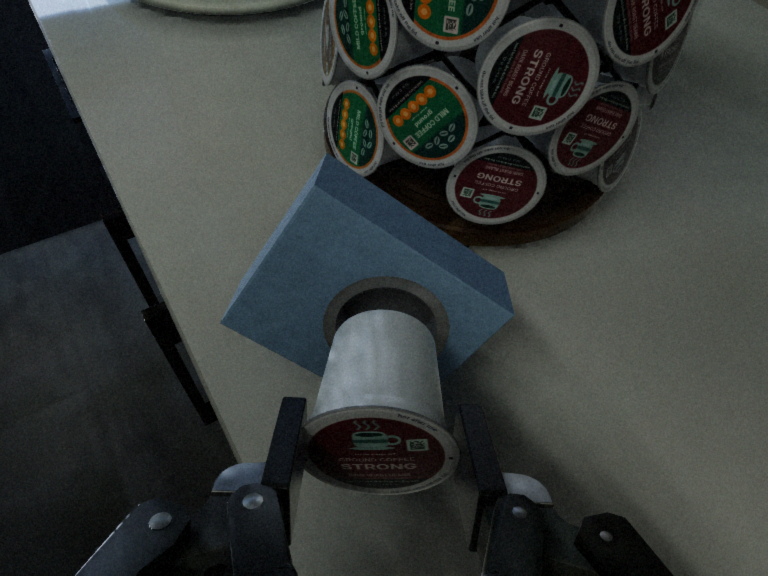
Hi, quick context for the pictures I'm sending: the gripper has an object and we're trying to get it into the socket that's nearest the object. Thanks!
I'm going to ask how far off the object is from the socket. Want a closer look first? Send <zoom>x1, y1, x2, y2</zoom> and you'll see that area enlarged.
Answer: <zoom>260, 200, 570, 510</zoom>
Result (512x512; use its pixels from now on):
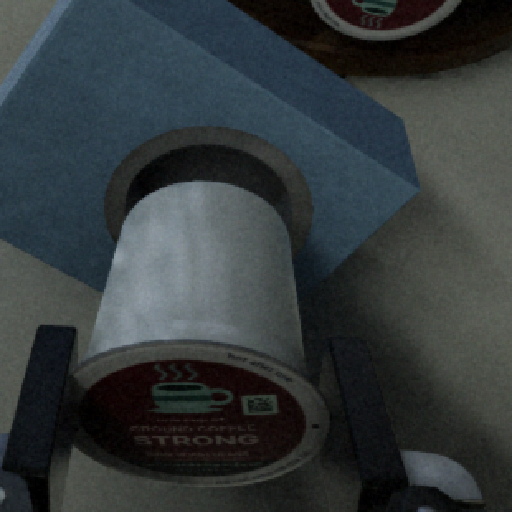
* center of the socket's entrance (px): (207, 214)
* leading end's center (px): (205, 236)
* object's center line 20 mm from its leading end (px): (199, 311)
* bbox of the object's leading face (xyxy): [123, 178, 287, 286]
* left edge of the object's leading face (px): (122, 229)
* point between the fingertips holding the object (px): (200, 365)
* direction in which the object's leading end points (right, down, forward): [0.06, -0.69, 0.72]
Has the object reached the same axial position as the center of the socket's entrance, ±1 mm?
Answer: no
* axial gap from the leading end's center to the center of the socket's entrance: 15.7 mm
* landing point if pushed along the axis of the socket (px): (208, 192)
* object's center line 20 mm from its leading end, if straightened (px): (200, 300)
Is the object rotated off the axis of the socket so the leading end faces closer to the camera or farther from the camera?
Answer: closer
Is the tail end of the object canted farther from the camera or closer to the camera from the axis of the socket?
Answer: farther
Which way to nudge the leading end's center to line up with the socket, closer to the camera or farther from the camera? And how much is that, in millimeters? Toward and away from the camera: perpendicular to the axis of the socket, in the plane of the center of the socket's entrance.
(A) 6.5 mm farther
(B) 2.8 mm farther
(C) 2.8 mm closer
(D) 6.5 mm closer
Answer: A
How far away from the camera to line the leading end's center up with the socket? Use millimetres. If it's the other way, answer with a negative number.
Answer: 6.5
